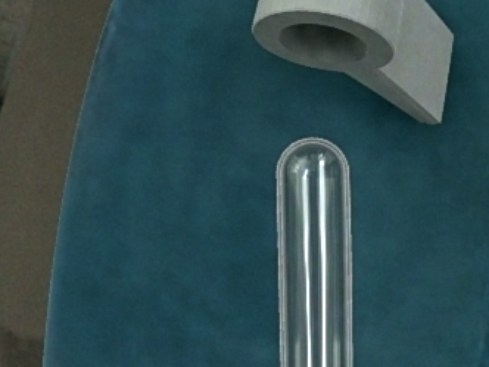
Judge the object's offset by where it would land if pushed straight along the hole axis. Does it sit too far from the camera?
Yes.

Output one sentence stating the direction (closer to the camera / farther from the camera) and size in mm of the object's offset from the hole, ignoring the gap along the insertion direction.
The object is 7.4 mm farther from the camera.

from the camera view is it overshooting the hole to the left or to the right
to the right

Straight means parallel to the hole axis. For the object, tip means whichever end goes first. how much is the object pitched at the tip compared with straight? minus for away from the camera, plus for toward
-2°

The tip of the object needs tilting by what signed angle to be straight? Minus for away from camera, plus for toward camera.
+2°

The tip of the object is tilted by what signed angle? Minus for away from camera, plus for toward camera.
-2°

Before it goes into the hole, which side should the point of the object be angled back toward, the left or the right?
It should be angled back toward the right.

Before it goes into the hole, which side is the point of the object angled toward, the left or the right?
It's angled toward the left.
